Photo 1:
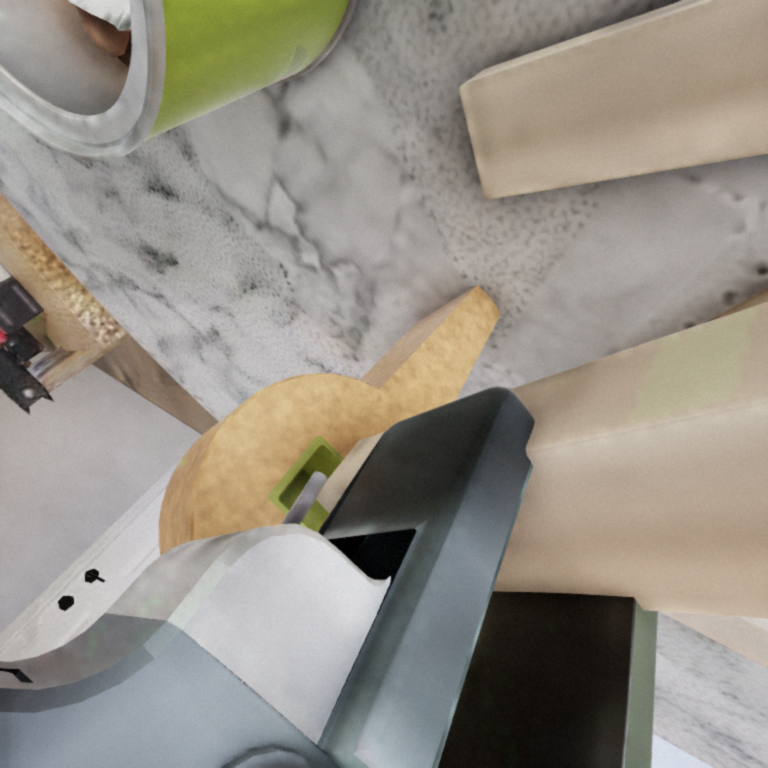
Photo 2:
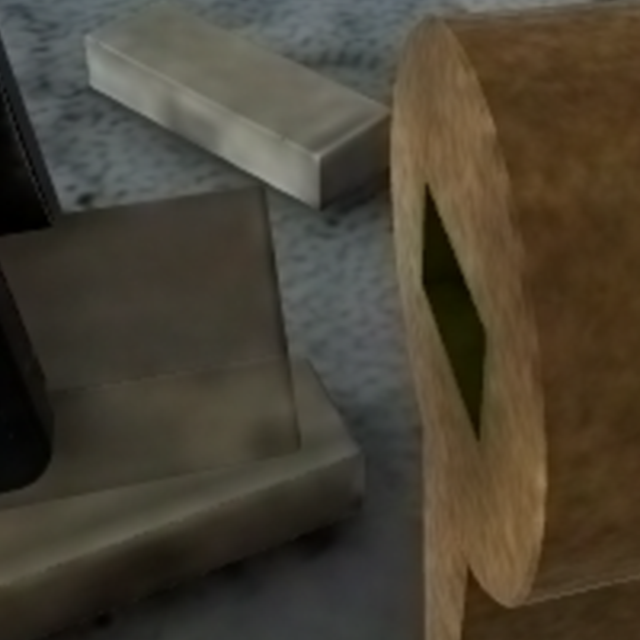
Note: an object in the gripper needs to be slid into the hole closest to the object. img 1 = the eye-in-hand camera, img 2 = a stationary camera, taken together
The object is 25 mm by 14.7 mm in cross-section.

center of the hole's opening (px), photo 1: (342, 510)
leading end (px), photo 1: (379, 515)
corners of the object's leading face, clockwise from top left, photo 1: (358, 438), (437, 531), (402, 595), (311, 497)
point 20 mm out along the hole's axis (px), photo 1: (394, 502)
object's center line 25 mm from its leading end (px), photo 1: (484, 502)
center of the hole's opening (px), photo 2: (450, 306)
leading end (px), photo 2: (282, 312)
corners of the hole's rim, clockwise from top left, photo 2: (424, 177), (486, 334), (479, 445), (421, 283)
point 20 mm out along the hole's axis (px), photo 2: (260, 336)
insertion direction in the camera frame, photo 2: [0.94, -0.11, 0.32]
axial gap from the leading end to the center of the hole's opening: 18 mm
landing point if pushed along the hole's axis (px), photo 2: (451, 286)
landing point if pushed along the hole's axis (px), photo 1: (335, 520)

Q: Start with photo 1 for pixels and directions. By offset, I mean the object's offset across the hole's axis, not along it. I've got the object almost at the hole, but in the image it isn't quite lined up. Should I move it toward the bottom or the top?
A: top

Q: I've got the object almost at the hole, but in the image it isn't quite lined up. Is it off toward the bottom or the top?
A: bottom

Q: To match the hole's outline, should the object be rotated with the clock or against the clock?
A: against

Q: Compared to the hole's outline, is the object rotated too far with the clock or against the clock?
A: with

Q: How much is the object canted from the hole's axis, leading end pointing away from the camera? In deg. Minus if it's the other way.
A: -5

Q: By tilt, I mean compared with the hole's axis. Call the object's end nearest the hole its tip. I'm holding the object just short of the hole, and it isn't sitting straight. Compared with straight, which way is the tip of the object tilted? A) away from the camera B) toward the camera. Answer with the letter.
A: B

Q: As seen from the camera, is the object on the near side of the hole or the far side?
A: near

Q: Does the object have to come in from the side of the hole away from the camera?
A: No

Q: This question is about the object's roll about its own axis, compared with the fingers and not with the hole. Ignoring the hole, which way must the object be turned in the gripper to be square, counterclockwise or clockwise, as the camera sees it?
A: It must be turned counterclockwise in the gripper.

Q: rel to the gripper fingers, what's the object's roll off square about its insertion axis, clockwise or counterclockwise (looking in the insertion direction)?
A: clockwise

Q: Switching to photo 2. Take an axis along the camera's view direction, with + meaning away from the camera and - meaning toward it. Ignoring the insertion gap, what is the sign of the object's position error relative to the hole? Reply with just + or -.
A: -
